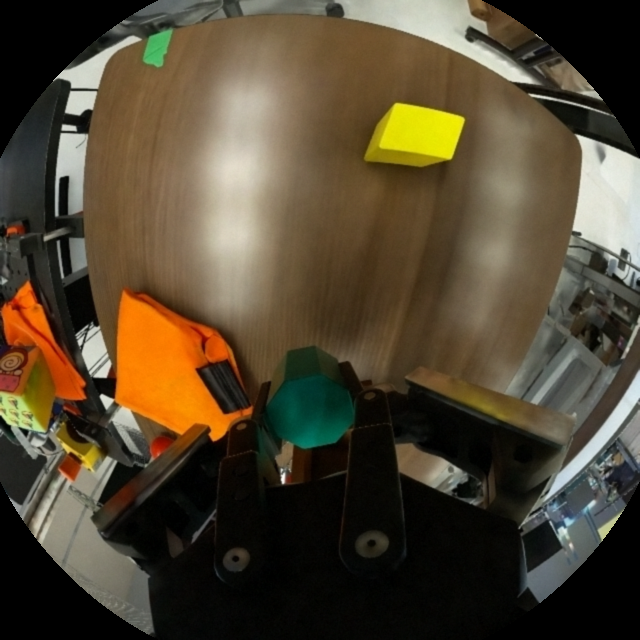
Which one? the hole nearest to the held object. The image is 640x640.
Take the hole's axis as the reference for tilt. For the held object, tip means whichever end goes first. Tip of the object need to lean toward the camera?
No
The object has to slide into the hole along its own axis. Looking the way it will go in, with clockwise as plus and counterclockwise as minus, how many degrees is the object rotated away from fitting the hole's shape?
-8°
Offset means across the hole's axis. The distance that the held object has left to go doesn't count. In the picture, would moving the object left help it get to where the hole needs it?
No
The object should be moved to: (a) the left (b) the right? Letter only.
b
